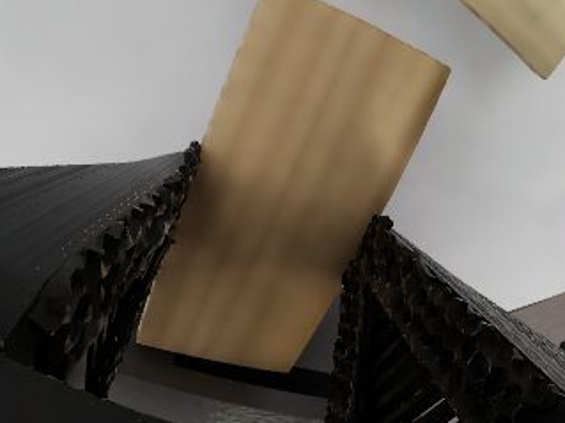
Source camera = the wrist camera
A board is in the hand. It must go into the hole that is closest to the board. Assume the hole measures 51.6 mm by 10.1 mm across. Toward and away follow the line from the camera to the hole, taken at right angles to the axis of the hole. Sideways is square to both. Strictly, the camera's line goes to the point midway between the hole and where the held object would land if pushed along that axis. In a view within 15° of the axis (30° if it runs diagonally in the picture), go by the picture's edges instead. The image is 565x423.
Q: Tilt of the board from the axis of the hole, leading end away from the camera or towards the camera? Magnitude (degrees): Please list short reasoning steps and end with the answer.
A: Leading end at (214, 354)
50 mm back along its center line: (280, 214)
If it were straight, that would be at (282, 242)
The difference has a component of 27.4 px away from the camera
At about 2.59 px/mm, that's 27.4 / 2.59 = 10.6 mm
Its tail end leans asin(10.6 / 50) = 12° that way, so its leading end points towards the camera
Answer: Towards, 12°
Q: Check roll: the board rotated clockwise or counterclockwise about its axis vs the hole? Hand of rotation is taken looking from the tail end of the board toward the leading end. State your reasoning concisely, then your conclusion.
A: Across its leading end, its midline runs from (136, 336) to (286, 367)
Matched to the hole, that would run from (137, 331) to (287, 372)
So it's rolled about 5° counterclockwise
Answer: Counterclockwise
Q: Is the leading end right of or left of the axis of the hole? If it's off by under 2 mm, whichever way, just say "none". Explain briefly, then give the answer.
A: Leading end at (214, 354), hole at (256, 371)
Gap along the axis ≈ 1.6 mm
Pushed straight in, it lands at (213, 357)
Its miss has a component of 43.8 px left
Scale that way ≈ 3.3 px/mm
Offset = 43.8 / 3.3 = 13.3 mm
Answer: Left
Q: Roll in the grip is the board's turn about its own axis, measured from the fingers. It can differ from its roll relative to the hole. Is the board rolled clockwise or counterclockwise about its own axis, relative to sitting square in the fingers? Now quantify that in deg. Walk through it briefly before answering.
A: Across its leading end, its midline runs from (136, 336) to (286, 367)
Square in the fingers, that would run from (138, 327) to (288, 376)
So it's rolled about 9° counterclockwise
Answer: Counterclockwise, 9°
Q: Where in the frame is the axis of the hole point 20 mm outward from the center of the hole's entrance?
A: (283, 338)
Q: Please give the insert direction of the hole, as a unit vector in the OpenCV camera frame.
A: [-0.38, 0.78, 0.49]
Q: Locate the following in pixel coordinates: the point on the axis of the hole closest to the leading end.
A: (258, 369)
